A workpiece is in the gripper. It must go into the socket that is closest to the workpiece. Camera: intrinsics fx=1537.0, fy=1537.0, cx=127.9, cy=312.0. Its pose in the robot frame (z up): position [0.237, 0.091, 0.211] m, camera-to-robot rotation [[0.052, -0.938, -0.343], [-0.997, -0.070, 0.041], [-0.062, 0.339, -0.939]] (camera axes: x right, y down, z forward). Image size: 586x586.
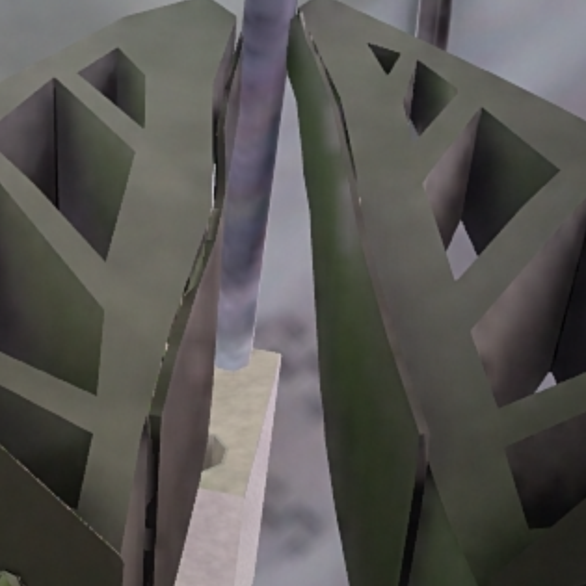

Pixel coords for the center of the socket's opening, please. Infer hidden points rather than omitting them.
(199, 451)
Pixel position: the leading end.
(230, 355)
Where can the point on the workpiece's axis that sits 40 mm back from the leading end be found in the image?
(265, 50)
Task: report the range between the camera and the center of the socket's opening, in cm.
18.2 cm
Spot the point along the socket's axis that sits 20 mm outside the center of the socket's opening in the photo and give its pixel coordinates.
(209, 323)
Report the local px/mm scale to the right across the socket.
8.5
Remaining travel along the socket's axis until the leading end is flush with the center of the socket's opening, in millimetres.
18 mm
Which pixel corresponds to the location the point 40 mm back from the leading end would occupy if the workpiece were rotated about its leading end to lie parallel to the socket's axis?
(260, 33)
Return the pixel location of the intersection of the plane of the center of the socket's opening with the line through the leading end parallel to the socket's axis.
(219, 469)
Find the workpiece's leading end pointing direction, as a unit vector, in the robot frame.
[-0.91, 0.01, -0.42]
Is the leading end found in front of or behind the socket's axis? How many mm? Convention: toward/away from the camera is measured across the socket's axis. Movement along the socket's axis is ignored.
In front, 3 mm
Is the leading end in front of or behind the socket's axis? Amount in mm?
In front, 3 mm
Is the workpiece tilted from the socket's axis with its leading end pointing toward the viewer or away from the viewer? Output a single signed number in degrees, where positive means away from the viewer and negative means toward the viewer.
+4
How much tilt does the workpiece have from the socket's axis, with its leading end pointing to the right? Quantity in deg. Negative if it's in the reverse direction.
-1
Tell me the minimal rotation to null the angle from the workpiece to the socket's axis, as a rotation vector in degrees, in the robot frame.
[0, 4, 1]
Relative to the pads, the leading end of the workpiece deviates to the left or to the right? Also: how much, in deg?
Left, 1 deg
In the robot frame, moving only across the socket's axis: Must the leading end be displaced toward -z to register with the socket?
Yes
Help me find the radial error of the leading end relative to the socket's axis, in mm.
4 mm
